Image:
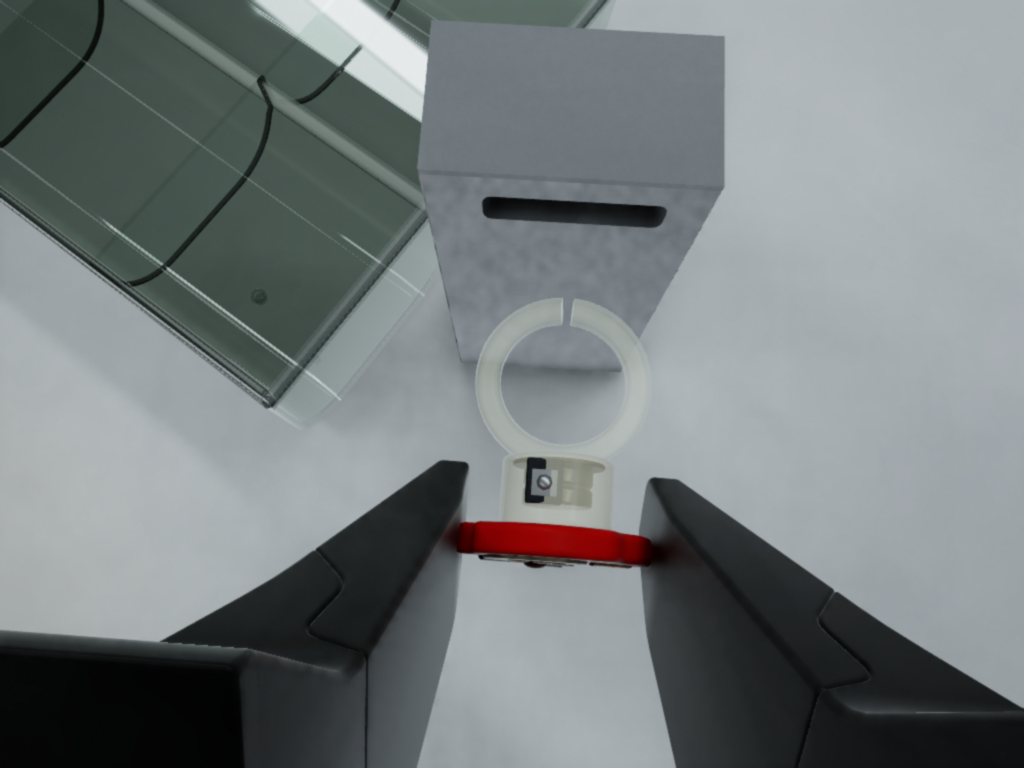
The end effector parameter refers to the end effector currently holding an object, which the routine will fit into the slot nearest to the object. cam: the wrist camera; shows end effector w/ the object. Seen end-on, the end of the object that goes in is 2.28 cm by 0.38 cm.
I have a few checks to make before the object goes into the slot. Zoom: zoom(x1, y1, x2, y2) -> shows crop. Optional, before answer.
zoom(320, 80, 870, 630)
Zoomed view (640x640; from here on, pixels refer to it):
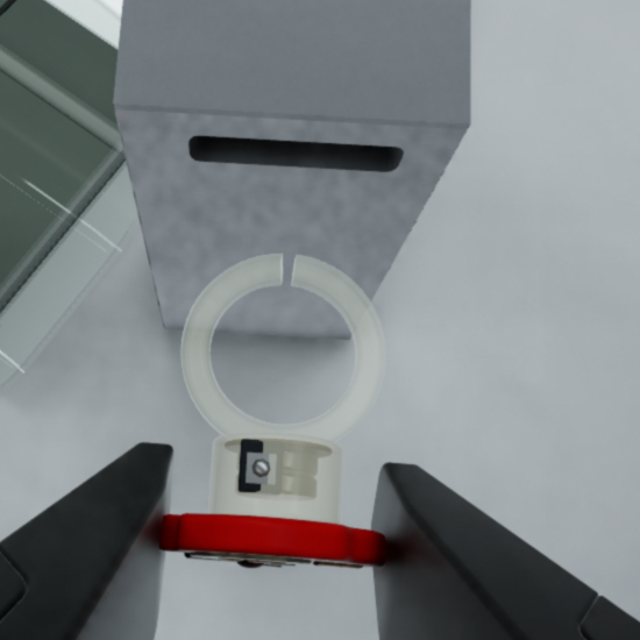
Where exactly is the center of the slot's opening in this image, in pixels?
[294, 154]
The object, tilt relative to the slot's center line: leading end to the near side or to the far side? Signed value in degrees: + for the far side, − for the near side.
0
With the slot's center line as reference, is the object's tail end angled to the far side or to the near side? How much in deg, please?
0°
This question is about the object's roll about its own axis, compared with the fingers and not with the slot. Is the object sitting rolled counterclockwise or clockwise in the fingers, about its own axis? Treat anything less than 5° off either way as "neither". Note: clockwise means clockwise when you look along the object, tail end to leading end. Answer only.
neither
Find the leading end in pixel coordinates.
[288, 256]
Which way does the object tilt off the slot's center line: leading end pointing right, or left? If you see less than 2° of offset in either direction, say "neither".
neither
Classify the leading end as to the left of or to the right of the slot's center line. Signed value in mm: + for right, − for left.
-0.2
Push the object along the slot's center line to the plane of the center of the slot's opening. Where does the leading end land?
[294, 134]
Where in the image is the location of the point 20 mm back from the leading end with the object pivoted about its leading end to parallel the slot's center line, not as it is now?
[280, 429]
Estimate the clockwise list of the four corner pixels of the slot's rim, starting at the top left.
[188, 135], [406, 147], [395, 172], [189, 160]
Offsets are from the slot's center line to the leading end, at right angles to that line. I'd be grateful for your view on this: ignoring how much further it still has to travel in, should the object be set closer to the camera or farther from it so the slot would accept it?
farther
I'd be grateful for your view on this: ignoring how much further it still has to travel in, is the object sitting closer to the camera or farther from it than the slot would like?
closer
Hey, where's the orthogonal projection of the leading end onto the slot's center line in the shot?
[289, 271]
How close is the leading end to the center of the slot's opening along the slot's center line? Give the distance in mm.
15.2 mm
